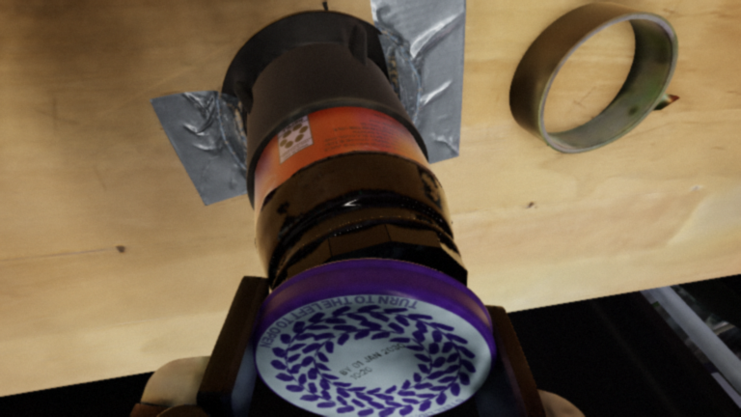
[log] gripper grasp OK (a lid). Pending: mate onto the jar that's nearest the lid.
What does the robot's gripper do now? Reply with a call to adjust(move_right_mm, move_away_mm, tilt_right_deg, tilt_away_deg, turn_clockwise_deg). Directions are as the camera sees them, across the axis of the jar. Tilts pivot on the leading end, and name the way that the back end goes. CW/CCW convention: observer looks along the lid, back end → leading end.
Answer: adjust(2.7, 0.5, 13, 5, 0)
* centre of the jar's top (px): (375, 312)
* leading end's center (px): (373, 339)
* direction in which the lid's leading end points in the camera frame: [0.02, -0.61, 0.79]
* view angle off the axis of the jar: 57°
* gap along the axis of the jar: 9 mm
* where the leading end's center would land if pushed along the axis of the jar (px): (367, 313)
